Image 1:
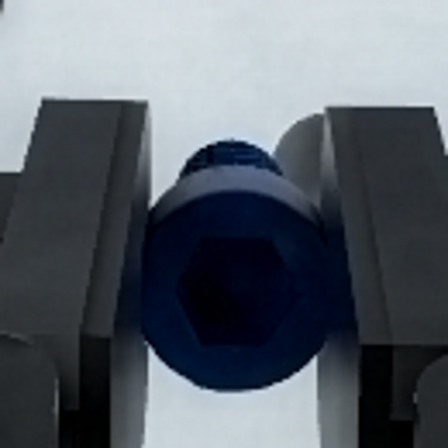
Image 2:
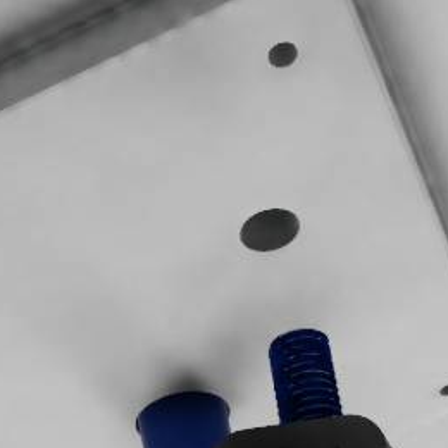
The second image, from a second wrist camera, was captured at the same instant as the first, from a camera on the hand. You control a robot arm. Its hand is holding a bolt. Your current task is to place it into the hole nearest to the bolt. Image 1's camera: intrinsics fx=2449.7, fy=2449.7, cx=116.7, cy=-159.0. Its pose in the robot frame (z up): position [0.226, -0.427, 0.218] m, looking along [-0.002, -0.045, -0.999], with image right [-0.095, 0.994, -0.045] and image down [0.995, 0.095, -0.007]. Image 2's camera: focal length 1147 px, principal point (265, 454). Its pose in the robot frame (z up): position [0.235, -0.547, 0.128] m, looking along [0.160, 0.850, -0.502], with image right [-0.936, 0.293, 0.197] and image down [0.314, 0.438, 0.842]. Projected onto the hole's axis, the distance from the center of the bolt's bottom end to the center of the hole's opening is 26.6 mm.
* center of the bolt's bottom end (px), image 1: (230, 194)
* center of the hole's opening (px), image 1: (325, 168)
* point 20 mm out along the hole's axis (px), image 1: (336, 202)
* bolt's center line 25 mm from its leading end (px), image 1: (235, 279)
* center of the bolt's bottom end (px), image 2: (298, 344)
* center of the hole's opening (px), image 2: (270, 230)
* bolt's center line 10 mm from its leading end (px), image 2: (309, 409)
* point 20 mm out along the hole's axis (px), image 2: (298, 337)
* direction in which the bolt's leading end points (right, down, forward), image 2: [-0.13, -0.87, 0.48]
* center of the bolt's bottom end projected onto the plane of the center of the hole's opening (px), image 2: (258, 195)
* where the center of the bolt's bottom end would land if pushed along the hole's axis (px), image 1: (230, 150)
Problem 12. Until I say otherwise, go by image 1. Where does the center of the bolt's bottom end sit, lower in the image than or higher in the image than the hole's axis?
higher
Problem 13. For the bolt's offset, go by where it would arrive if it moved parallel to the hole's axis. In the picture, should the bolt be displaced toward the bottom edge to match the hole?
Yes
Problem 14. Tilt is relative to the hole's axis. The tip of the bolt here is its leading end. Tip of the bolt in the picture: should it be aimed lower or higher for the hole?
lower
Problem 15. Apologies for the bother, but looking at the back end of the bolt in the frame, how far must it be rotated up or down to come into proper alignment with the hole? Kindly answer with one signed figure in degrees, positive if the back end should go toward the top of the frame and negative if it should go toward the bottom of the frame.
+4°
